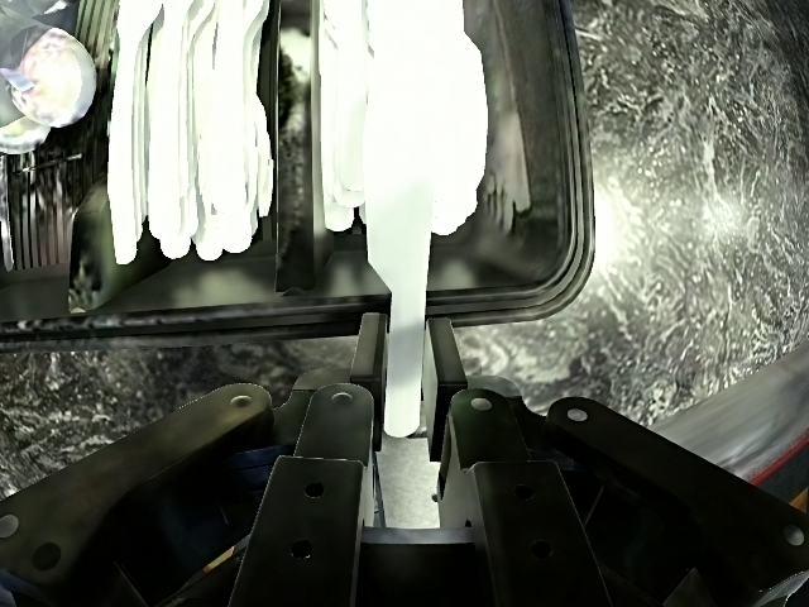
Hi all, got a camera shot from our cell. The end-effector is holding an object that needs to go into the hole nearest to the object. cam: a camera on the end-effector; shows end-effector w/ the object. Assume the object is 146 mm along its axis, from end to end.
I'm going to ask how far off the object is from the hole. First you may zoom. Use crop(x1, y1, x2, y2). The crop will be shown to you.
crop(320, 340, 460, 480)
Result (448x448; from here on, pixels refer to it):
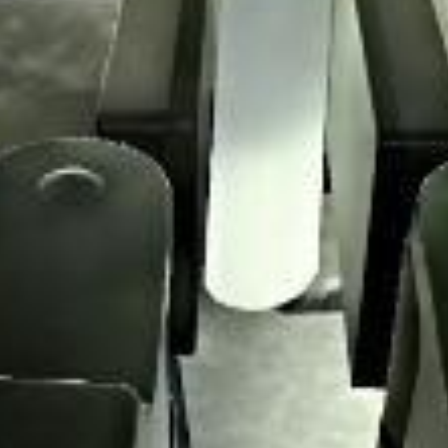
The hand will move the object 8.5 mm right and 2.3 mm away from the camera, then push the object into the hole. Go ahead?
No. Tilt the object's back end 3° towards the camera, pivoting on its leading end. Then make that move, and push it straight in.
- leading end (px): x=261, y=304
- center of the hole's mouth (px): x=334, y=295
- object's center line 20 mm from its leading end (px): x=262, y=204
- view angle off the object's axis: 33°
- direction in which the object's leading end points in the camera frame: [-0.01, 0.77, 0.63]
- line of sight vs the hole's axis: 30°
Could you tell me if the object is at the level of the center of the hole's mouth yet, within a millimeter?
yes
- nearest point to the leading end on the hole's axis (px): x=334, y=293
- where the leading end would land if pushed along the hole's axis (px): x=261, y=306
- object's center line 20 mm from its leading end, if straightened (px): x=265, y=213
